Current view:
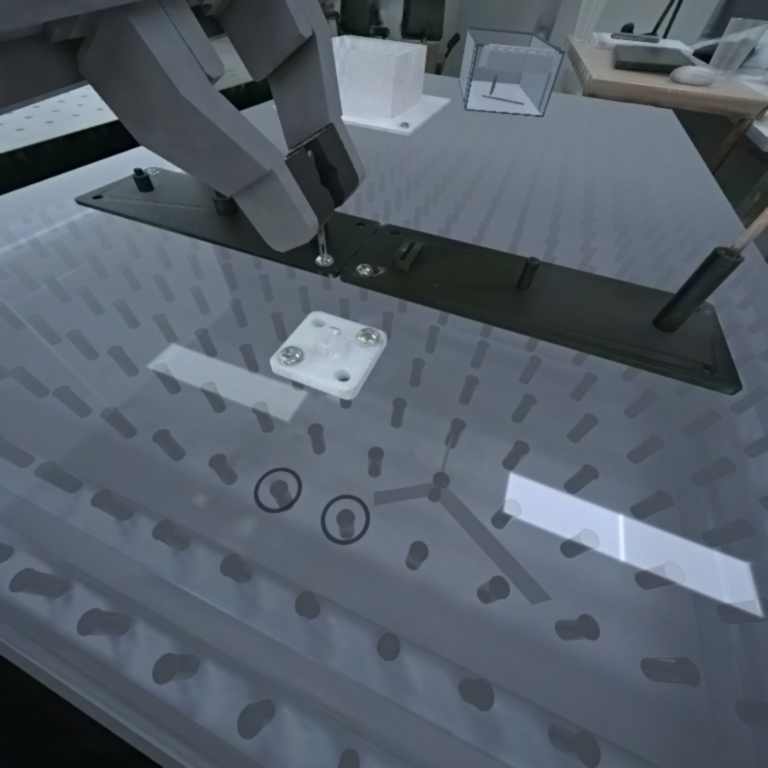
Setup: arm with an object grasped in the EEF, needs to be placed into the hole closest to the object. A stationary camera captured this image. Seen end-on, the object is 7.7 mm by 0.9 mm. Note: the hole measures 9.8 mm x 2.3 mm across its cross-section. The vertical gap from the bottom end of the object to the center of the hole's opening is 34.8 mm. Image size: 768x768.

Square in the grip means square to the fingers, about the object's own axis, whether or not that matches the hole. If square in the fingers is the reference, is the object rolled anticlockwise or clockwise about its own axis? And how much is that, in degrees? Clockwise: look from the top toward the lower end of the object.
20 degrees anticlockwise

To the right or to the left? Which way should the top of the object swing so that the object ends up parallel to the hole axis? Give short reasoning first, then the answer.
Lower end at (324, 262)
30 mm back along its center line: (312, 169)
If it were straight, that would be at (316, 165)
The difference has a component of 4.3 px to the left
At about 3.66 px/mm, that's 4.3 / 3.66 = 1.2 mm
Its top leans asin(1.2 / 30) = 2° that way, so its lower end points to the right
Answer: Right

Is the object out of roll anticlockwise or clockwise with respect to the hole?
Anticlockwise

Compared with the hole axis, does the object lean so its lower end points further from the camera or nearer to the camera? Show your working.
If it were straight, the object would be seen about 59° from end-on
It's seen about 54° from end-on
Its top leans 59 - 54 = 5° nearer to the camera, so its lower end points further from the camera
Answer: Further

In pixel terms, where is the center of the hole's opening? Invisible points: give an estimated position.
(330, 336)

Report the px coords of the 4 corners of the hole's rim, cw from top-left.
(333, 328), (337, 330), (327, 344), (322, 343)

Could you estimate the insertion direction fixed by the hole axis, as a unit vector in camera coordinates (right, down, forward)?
[-0.05, 0.63, 0.78]

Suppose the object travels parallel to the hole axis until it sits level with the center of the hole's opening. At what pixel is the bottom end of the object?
(331, 336)
